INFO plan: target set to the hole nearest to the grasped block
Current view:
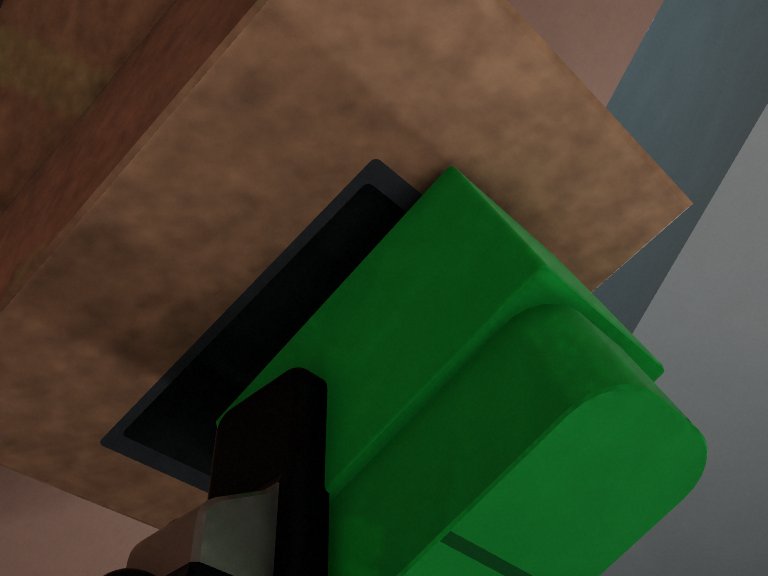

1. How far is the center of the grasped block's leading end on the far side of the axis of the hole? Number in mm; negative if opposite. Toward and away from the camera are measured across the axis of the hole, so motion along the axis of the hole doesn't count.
-2.8

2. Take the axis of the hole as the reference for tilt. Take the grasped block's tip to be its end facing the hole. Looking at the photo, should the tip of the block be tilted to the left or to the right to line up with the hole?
To the right.

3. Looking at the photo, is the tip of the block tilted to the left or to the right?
To the left.

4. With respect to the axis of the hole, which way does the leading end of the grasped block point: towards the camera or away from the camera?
Away

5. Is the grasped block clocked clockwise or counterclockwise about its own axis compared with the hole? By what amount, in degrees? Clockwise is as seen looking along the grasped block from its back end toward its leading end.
0°

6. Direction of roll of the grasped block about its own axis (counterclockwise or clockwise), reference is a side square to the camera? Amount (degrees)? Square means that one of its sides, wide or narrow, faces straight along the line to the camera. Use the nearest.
23° counterclockwise
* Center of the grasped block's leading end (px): (389, 340)
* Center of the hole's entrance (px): (311, 361)
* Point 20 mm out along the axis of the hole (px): (329, 435)
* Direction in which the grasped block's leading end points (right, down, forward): [-0.28, -0.48, 0.83]
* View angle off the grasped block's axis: 37°
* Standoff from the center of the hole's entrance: 4.2 mm
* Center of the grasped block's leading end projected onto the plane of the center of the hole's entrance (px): (384, 326)
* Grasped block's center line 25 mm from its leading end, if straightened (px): (424, 435)
